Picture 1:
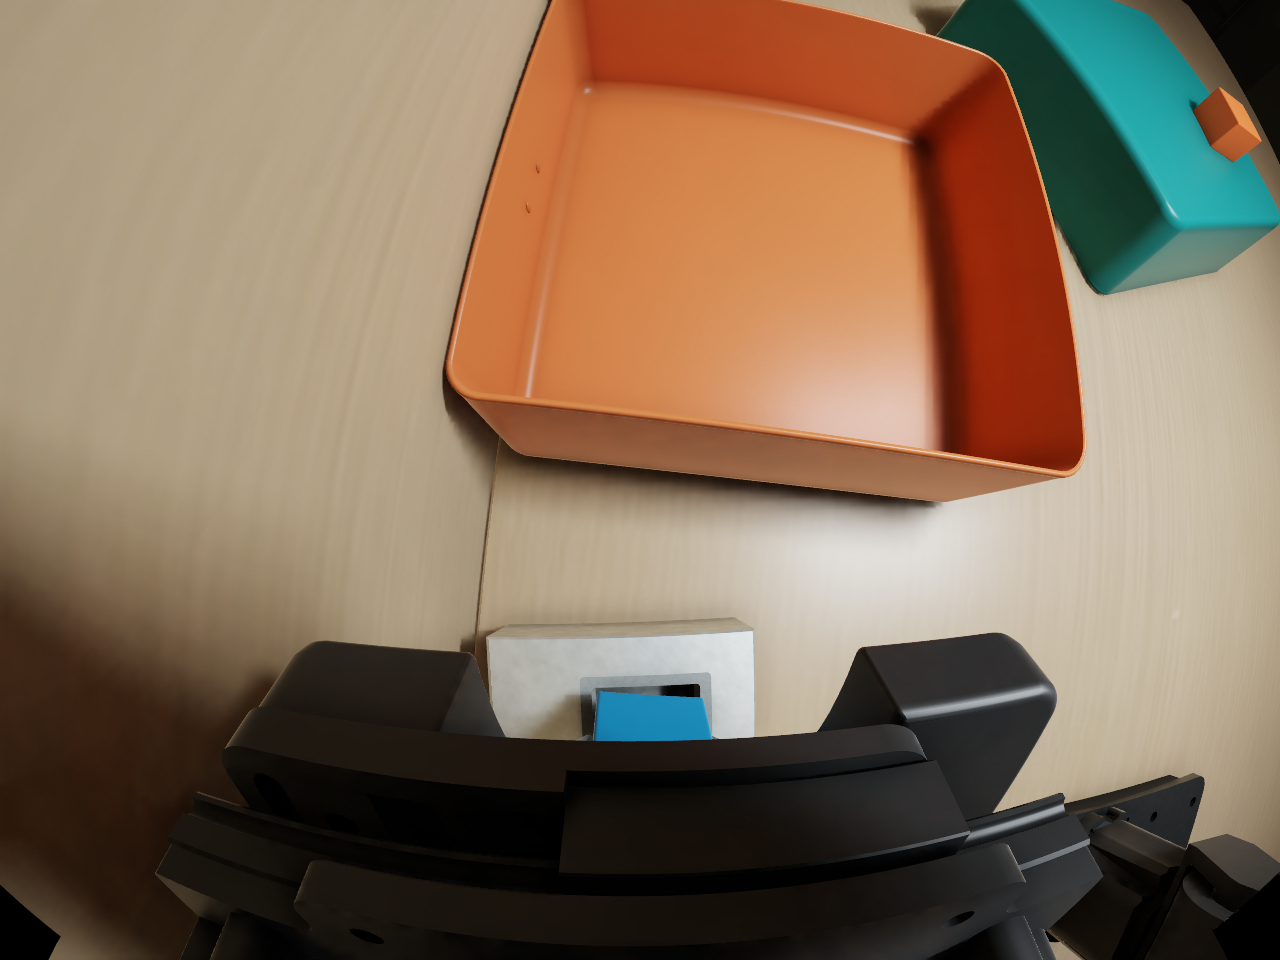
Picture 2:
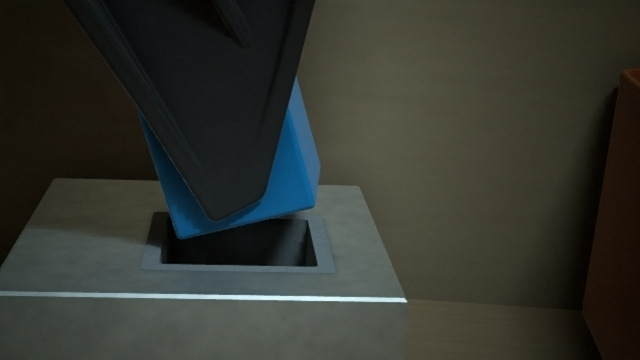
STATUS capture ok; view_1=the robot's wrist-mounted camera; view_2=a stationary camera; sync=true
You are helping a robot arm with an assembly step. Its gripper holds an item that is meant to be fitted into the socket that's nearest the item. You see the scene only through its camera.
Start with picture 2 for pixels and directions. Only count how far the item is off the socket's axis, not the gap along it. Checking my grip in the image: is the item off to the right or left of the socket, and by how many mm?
Right, 3.0 mm
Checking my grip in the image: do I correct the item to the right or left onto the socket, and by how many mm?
Left, 3.0 mm
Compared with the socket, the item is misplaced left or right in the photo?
Right
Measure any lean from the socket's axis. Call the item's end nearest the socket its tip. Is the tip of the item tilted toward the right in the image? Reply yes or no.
yes
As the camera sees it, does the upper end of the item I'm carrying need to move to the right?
Yes
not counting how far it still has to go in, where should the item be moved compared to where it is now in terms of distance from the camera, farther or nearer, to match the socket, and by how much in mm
nearer, 0.7 mm
